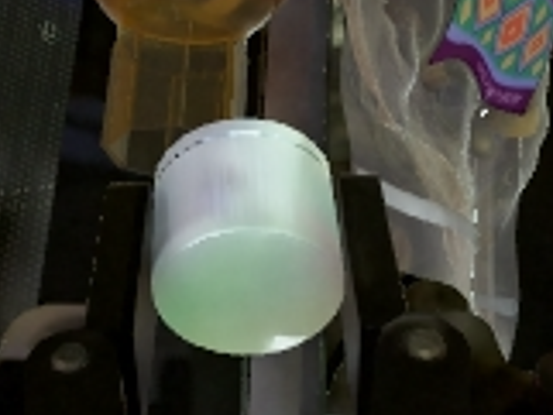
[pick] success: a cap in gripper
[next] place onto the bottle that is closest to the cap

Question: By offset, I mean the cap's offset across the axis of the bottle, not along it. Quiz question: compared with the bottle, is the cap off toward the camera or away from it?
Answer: Toward it
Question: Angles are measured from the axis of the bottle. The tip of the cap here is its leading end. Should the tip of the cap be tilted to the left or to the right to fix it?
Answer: The tip should be tilted to the right.
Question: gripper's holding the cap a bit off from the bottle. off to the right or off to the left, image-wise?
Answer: to the right
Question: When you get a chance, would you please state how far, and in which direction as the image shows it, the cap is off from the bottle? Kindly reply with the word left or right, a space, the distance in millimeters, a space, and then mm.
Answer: right 12.7 mm
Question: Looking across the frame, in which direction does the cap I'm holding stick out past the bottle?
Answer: To the right.
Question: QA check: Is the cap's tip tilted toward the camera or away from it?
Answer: The tip is tilted 22° away from the camera.
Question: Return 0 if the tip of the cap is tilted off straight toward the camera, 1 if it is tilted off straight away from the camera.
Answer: 1
